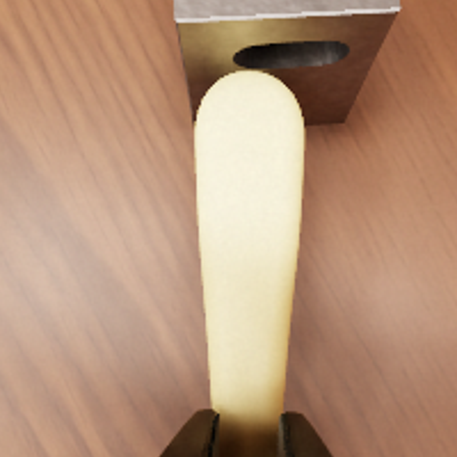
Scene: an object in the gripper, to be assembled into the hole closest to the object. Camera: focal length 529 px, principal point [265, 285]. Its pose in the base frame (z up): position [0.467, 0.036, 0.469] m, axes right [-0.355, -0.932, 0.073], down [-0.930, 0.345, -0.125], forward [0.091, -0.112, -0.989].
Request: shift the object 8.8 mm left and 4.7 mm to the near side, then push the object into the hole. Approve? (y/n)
No. That move goes the wrong way. Tilt the object's back end 5° right, pivoting on its leading end. Move the object 8.8 mm right and 4.7 mm to the near side. Then guide it straight in.

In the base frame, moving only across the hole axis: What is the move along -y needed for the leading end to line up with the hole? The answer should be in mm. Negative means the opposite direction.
7.8

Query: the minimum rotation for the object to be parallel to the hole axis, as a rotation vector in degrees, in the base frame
[0, 0, 5]

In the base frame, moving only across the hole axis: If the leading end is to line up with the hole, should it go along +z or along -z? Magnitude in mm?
+z, 5.9 mm

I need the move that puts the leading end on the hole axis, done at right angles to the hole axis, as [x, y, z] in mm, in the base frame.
[-2.1, -7.8, 5.9]

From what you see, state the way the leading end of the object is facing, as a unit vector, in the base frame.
[0.94, -0.35, 0.00]

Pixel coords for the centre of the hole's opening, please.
[291, 55]

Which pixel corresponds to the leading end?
[250, 73]

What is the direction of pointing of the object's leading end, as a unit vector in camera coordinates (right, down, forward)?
[0.00, -0.99, 0.12]

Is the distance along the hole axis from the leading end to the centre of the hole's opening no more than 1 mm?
Yes

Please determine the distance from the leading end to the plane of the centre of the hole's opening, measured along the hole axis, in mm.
0.2 mm

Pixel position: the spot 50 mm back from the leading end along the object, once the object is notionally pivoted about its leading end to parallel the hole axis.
[273, 312]

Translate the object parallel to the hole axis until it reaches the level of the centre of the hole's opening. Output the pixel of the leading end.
[250, 73]
